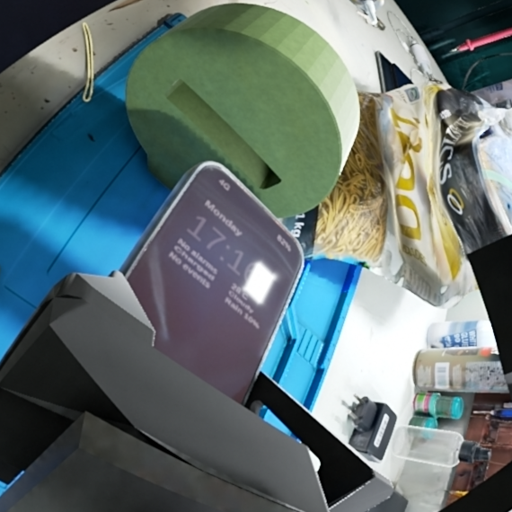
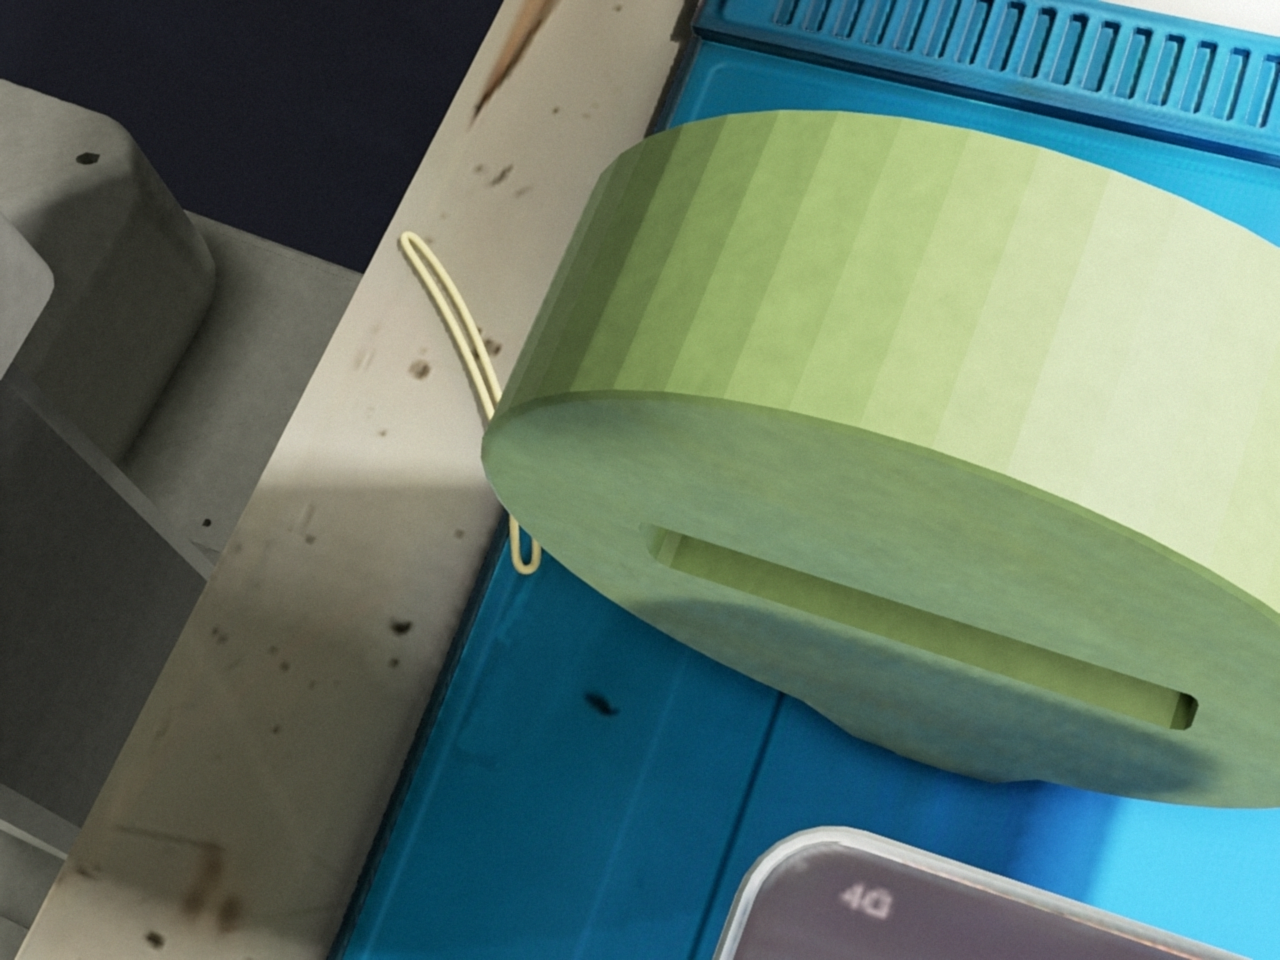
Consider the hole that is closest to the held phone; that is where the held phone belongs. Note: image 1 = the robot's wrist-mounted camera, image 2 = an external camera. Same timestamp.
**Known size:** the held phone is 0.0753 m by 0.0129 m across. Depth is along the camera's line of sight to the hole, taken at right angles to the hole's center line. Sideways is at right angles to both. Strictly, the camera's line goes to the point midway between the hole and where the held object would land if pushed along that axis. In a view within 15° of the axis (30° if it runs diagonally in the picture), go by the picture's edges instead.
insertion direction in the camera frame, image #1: [0.44, -0.83, 0.34]

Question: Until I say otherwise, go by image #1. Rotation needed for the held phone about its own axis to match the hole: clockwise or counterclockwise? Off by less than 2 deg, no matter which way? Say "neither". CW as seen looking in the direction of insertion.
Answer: neither
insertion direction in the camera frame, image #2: [0.36, -0.88, 0.31]
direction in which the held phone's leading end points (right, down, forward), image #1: [0.42, -0.84, 0.35]
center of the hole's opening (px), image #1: (224, 136)

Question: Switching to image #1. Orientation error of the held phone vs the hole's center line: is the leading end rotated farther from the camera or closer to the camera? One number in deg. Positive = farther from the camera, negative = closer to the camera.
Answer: 1
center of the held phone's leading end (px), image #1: (256, 206)
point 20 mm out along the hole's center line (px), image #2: (862, 757)
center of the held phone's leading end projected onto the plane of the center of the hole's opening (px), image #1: (279, 166)
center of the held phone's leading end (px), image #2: (1057, 901)
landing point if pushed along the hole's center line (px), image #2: (1133, 663)
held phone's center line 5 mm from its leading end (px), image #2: (1046, 939)
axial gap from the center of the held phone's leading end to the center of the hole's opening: 32.7 mm
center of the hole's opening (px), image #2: (909, 625)
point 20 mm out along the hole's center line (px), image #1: (207, 158)

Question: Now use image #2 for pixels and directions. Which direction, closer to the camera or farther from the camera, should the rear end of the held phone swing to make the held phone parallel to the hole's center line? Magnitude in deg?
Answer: farther, 1 deg
